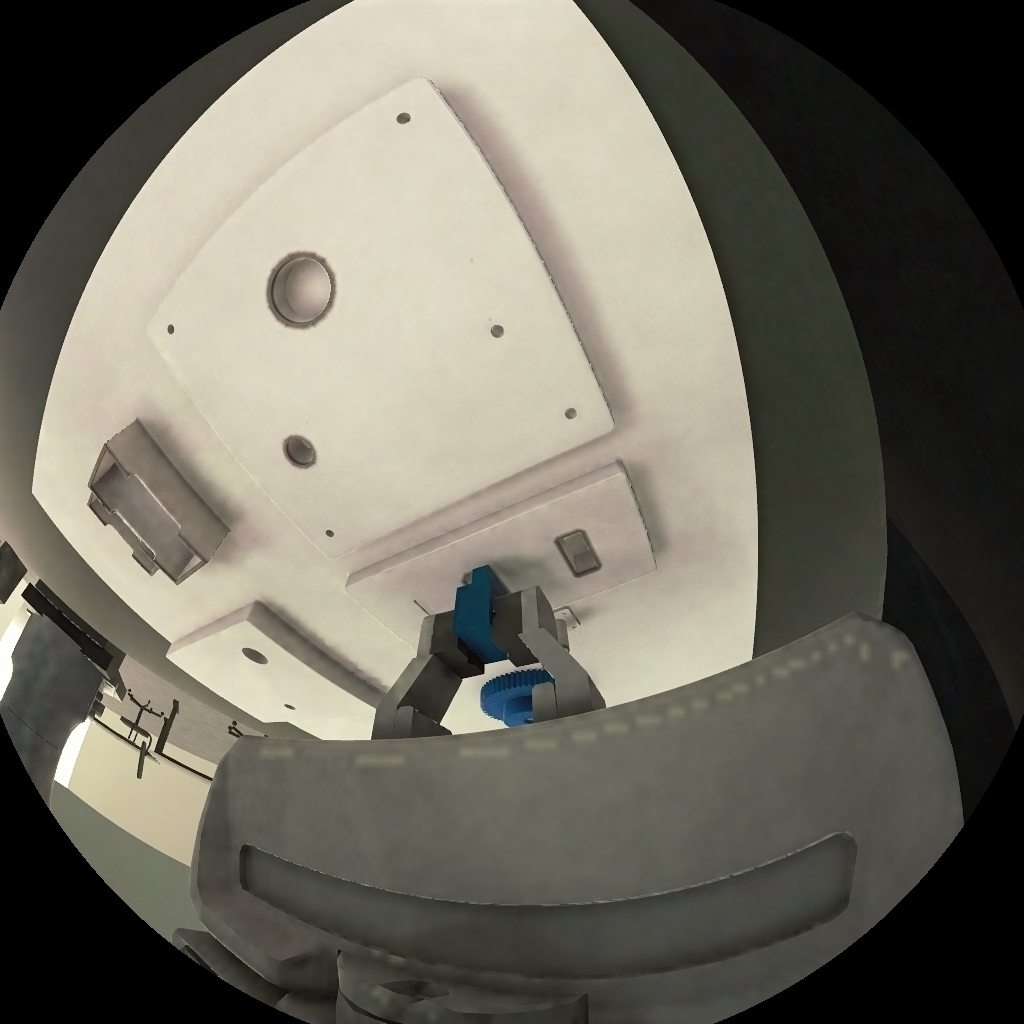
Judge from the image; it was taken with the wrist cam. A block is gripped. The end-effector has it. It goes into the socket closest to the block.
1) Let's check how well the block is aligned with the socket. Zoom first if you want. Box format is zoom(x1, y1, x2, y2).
zoom(390, 500, 580, 690)
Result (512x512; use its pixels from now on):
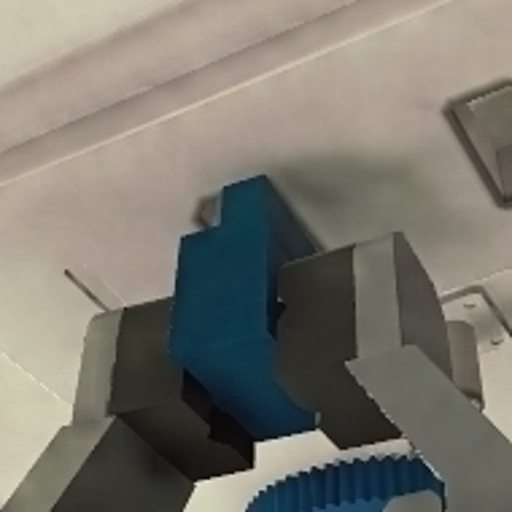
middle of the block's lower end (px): (265, 223)
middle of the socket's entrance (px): (262, 239)
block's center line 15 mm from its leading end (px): (261, 315)
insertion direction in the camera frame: [-0.03, -0.61, 0.79]
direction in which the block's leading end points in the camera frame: [-0.01, -0.61, 0.80]
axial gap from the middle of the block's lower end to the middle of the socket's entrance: 6 mm
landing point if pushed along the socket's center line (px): (266, 187)
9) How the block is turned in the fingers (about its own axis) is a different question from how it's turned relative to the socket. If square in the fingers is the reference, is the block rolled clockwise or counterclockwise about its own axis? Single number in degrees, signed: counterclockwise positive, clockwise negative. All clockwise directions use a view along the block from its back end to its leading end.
0
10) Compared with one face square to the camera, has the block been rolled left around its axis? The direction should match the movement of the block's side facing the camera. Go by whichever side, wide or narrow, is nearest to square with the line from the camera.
yes
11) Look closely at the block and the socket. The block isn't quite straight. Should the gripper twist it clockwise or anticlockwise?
anticlockwise
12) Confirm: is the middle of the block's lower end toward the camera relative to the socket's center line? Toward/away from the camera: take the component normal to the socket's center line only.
yes
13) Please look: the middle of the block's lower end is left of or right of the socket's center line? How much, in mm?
0 mm
